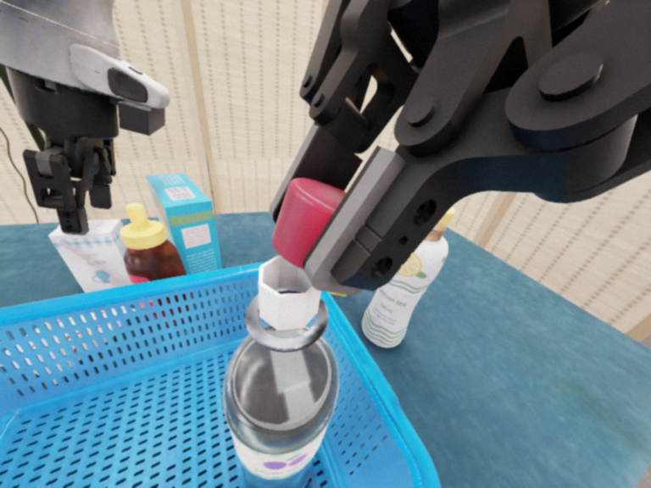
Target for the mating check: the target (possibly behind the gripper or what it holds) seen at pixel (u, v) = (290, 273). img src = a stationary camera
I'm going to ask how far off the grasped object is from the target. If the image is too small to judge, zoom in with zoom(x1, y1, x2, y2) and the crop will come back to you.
zoom(250, 190, 420, 360)
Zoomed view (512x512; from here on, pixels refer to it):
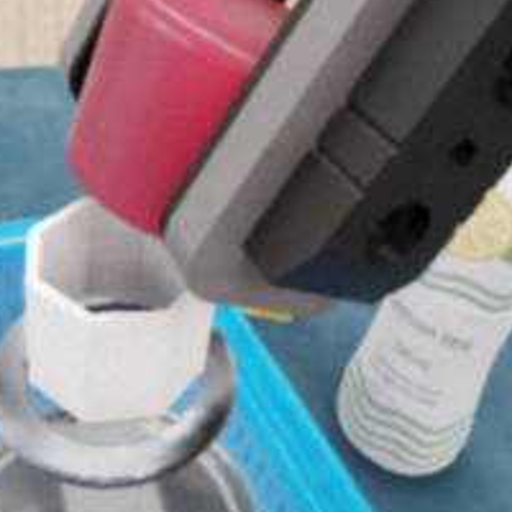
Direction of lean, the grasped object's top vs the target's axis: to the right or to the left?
right
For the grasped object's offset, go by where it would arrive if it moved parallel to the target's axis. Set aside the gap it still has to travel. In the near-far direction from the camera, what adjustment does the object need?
Move it nearer the camera.
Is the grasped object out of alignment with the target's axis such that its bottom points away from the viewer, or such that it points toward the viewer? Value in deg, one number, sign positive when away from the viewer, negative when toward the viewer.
-5
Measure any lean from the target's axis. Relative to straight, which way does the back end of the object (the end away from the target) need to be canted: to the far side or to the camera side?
Camera side
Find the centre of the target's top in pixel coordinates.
[123, 251]
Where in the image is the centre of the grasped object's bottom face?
[188, 177]
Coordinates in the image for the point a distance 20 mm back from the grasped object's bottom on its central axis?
[253, 24]
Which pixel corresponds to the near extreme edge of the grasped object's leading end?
[190, 250]
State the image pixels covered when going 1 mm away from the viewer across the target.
5.4
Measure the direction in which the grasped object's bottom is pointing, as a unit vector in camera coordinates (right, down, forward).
[-0.37, 0.83, 0.42]
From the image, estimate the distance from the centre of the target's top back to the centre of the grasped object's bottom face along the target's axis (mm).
10 mm
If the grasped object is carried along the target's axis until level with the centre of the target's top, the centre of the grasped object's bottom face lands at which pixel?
[180, 241]
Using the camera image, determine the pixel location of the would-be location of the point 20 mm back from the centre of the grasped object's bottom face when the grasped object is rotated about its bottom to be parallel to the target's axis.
[209, 18]
